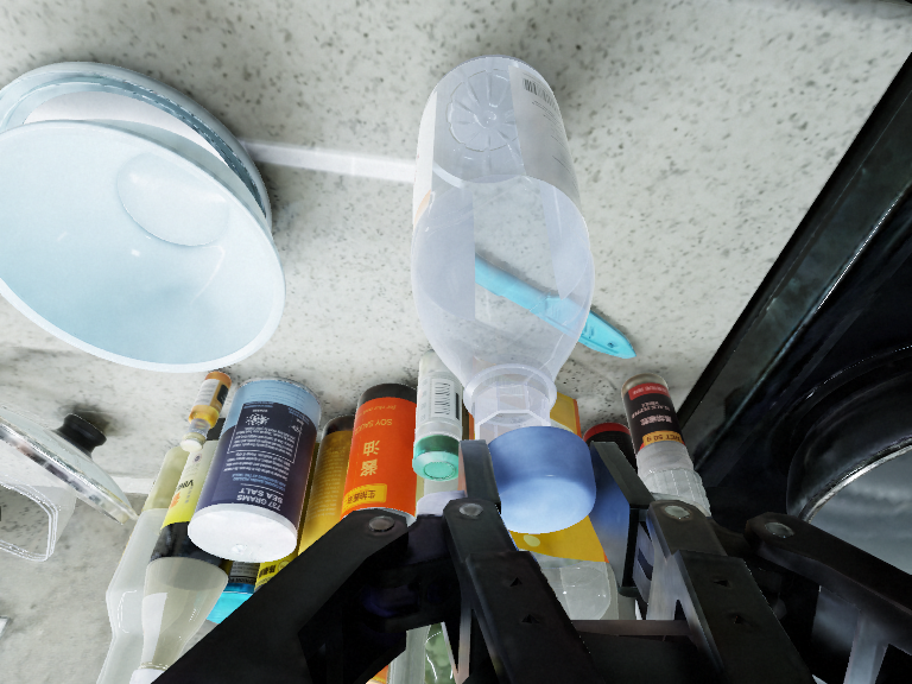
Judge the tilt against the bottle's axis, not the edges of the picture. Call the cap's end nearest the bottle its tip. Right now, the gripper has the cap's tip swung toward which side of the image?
Left

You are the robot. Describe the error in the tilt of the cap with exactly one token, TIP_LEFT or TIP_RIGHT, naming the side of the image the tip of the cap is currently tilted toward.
TIP_LEFT

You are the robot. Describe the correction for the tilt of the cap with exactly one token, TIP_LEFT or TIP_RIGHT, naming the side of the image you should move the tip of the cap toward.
TIP_RIGHT

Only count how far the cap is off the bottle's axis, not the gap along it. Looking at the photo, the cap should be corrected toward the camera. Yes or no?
No

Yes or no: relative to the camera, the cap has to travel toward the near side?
No

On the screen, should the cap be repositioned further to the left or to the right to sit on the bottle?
It should be repositioned further to the left.

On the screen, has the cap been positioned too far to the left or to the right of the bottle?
It has been positioned too far to the right.

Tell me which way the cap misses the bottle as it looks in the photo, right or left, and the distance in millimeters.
Right, 6.0 millimeters

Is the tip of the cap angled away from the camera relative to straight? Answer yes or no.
yes

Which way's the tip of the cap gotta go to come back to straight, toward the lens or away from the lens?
Toward
